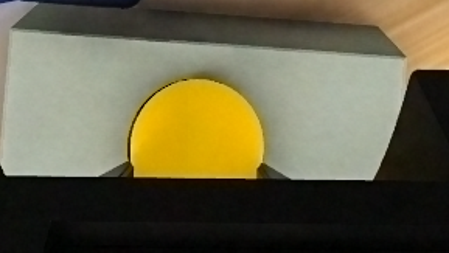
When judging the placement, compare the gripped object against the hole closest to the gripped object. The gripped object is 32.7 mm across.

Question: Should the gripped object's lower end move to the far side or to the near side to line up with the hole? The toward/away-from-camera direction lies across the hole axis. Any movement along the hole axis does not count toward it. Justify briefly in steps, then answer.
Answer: Leading end at [197, 144], hole at [195, 147]
Gap along the axis ≈ 1.5 mm
Pushed straight in, it lands at [197, 141]
Its miss has a component of 6.6 px to the near side
Scale that way ≈ 4.05 px/mm
Offset = 6.6 / 4.05 = 1.6 mm
=> Far side

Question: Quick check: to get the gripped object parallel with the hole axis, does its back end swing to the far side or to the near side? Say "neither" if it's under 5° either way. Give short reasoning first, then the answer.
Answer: If it were straight, the gripped object would be seen about 25° from end-on
It's seen about 26° from end-on
Its back end leans 26 - 25 = 1° to the far side, so its leading end points to the near side
=> neither

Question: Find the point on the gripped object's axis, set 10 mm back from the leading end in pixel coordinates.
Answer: [196, 165]

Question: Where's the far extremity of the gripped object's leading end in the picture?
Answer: [194, 210]

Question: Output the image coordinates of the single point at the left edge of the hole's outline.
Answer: [127, 144]

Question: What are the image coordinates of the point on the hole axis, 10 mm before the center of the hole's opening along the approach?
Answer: [194, 168]

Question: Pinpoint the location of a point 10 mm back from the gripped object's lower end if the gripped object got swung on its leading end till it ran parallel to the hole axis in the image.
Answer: [196, 164]

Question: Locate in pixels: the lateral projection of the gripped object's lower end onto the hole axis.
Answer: [195, 150]

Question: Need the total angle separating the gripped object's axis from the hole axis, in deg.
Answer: 1°
